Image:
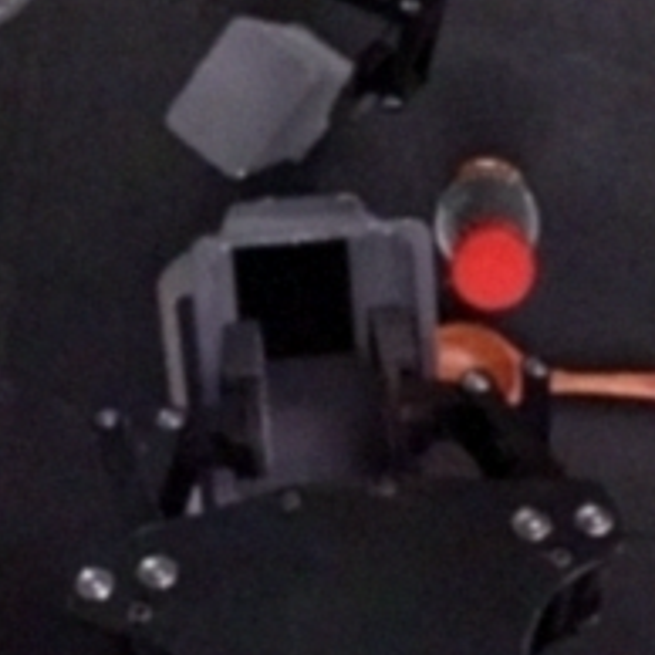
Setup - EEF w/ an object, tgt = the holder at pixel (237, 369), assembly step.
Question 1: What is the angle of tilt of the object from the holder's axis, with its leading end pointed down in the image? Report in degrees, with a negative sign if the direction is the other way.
5
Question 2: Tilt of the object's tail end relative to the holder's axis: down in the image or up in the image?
up
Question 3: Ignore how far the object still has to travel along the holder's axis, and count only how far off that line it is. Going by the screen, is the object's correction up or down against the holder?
The correction is down on the screen.
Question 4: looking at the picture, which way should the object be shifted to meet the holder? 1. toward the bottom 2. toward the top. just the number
1
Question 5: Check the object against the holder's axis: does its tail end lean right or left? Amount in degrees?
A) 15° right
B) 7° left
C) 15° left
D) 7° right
A
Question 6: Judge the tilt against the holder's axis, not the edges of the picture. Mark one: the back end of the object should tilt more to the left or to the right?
left
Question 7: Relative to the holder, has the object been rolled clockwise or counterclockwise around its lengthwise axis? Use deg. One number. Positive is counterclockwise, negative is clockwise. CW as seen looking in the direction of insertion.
0
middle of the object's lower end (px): (292, 280)
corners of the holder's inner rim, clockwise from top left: (172, 294), (287, 292), (301, 442), (190, 438)
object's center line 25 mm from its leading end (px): (296, 293)
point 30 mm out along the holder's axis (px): (213, 398)
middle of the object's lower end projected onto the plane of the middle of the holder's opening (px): (299, 271)
